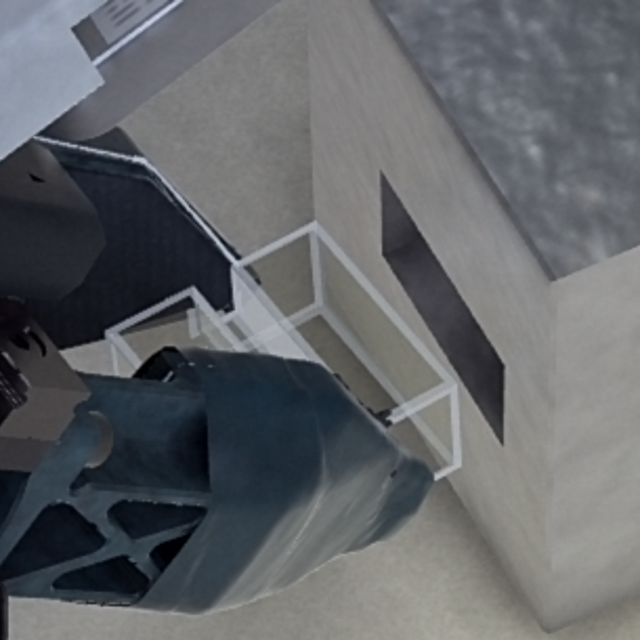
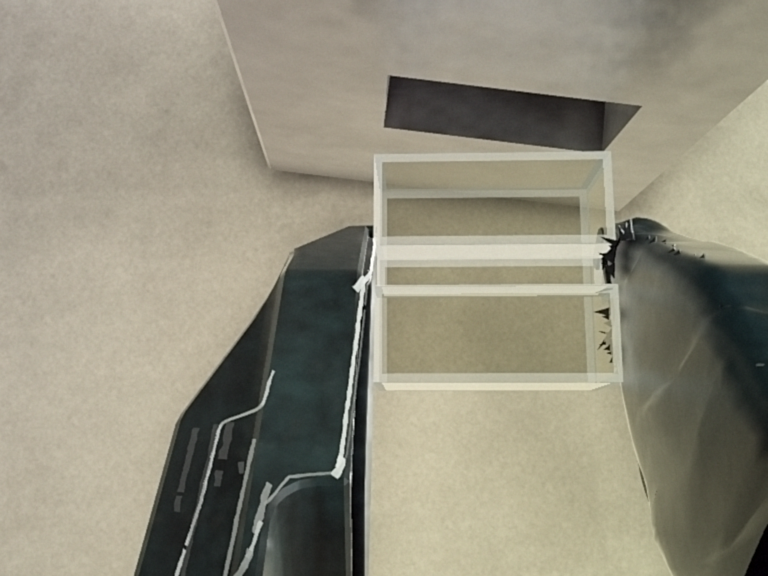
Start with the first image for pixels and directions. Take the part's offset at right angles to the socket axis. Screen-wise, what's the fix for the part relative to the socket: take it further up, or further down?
Take it further up on the screen.
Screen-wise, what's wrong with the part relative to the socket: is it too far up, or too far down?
It's too far down on the screen.
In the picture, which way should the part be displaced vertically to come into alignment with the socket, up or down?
Up
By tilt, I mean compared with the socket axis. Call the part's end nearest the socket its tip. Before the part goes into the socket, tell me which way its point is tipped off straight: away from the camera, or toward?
Away
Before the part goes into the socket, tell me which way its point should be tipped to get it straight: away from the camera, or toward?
Toward
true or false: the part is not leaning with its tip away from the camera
false
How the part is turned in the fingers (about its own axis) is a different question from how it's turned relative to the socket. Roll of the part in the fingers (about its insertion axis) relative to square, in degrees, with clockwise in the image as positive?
-3.3°
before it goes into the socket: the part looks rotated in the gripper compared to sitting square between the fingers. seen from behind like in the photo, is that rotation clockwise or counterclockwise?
counterclockwise
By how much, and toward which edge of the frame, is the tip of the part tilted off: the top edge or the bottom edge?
5.2° toward the top edge
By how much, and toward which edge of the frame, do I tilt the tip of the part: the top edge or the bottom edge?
5.2° toward the bottom edge
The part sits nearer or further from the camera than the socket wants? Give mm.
Further, 3.7 mm.
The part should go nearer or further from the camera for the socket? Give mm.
Nearer, 3.7 mm.
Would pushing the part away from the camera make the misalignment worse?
Yes
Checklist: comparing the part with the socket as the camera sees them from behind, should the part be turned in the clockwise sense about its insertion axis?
Yes
